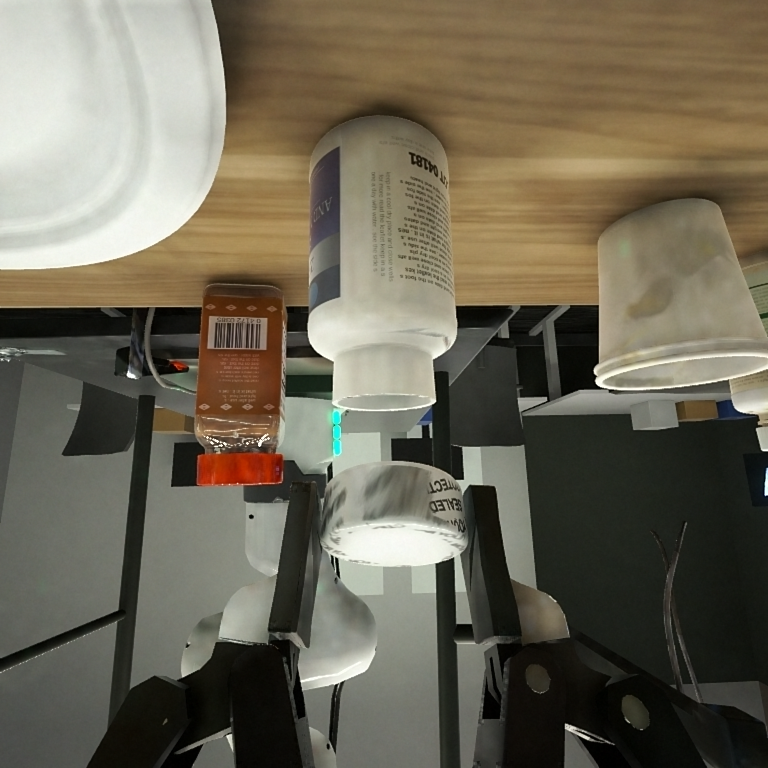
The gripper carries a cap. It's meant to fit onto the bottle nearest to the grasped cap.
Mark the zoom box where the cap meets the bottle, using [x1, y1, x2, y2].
[250, 310, 530, 590]
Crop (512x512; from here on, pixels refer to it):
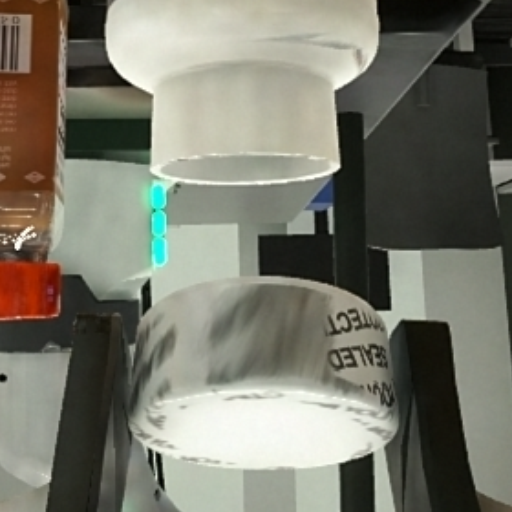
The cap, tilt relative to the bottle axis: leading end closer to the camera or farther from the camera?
Farther
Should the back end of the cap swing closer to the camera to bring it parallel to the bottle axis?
No
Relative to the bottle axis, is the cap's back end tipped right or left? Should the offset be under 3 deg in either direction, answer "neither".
neither
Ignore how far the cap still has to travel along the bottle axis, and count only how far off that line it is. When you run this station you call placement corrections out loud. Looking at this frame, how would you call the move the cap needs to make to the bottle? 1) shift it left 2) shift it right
1
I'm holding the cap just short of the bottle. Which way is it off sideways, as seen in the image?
Right.
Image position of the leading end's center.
(261, 329)
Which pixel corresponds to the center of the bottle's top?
(245, 170)
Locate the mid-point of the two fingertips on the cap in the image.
(261, 328)
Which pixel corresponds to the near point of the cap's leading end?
(262, 271)
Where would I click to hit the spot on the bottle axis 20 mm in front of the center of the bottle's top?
(248, 293)
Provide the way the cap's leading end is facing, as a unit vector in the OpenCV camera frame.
[0.01, -0.79, 0.61]
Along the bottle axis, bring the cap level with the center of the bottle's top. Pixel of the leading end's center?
(257, 170)
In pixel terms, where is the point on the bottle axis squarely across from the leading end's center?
(249, 329)
